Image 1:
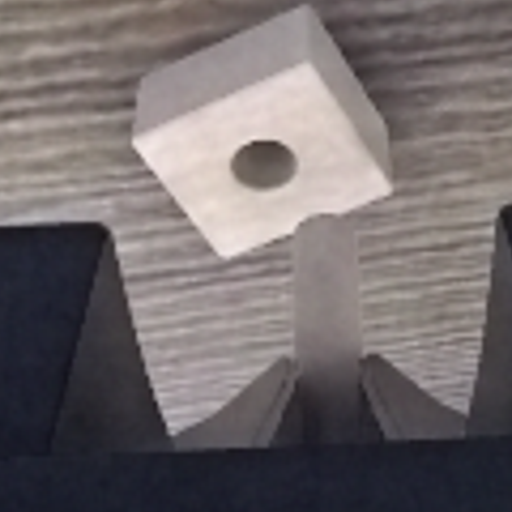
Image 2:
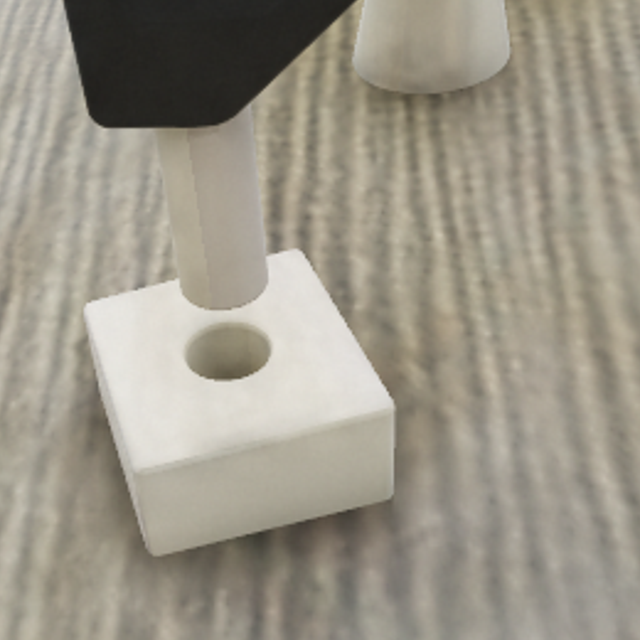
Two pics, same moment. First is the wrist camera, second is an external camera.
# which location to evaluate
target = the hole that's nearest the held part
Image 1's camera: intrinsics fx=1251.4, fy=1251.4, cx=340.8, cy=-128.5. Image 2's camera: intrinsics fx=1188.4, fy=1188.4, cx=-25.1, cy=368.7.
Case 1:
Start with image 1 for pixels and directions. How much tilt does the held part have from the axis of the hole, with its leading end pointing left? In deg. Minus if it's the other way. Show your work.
Leading end at [324, 234]
30 mm back along its center line: [328, 428]
If it were straight, that would be at [334, 424]
The difference has a component of 5.4 px left
At about 8.54 px/mm, that's 5.4 / 8.54 = 0.6 mm
Its back end leans asin(0.6 / 30) = 1° that way, so its leading end points right
Answer: -1
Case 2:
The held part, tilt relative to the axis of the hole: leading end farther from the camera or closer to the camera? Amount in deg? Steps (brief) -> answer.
Leading end at [324, 234]
30 mm back along its center line: [328, 428]
If it were straight, that would be at [334, 424]
The difference has a component of 3.0 px farther from the camera
At about 5.58 px/mm, that's 3.0 / 5.58 = 0.5 mm
Its back end leans asin(0.5 / 30) = 1° that way, so its leading end points closer to the camera
Answer: 1 degree closer
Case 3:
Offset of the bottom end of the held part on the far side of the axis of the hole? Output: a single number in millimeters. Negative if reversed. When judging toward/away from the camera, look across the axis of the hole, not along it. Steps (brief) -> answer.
Image 1: leading end at [324, 234], hole at [264, 167]
Image 2: leading end at [224, 286], hole at [227, 348]
Let g be the gap along the axis, d the offset away from image 1's camera, and s the offset to the right in image 1
s ≈ 8.4 mm
In image 1 it looks 9.1 mm out along the axis: 0.68 g + 0.73 d - 0.02 s = 9.1
In image 2 it looks 0.4 mm across the axis (right is positive): -0.97 d - 0.25 s = 0.4
Solving: g = 16.4 mm, d = -2.6 mm
Answer: -2.6
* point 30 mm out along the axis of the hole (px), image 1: [263, 328]
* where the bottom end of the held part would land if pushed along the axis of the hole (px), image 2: [236, 401]
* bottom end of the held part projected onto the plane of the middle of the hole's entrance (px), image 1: [320, 152]
